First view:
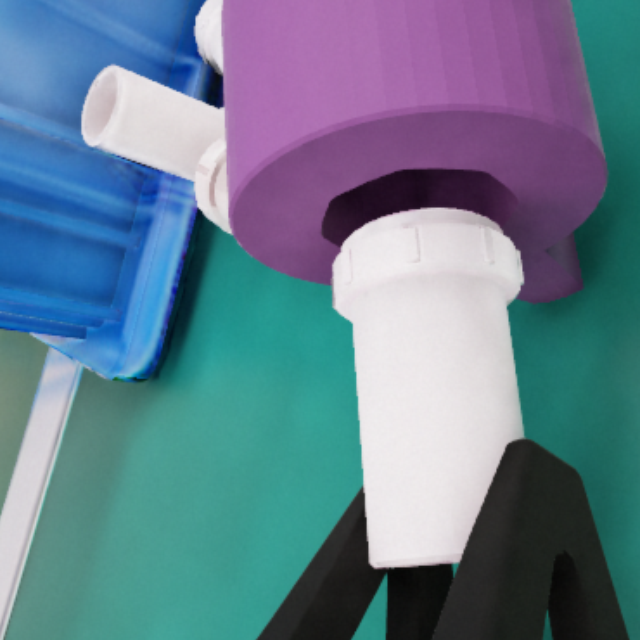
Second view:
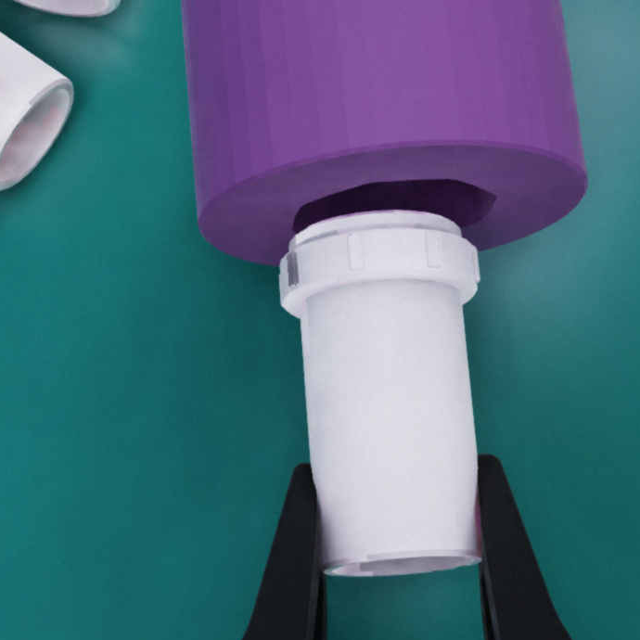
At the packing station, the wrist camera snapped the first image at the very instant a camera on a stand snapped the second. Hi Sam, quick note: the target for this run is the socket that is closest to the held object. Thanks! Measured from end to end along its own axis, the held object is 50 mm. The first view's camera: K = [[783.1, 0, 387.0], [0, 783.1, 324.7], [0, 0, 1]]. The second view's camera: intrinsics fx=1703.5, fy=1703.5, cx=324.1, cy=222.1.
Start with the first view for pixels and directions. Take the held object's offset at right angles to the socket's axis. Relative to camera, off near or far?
Far

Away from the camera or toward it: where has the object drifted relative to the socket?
Away from it

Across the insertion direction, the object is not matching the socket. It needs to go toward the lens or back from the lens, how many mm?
Toward the lens, 5.1 mm.
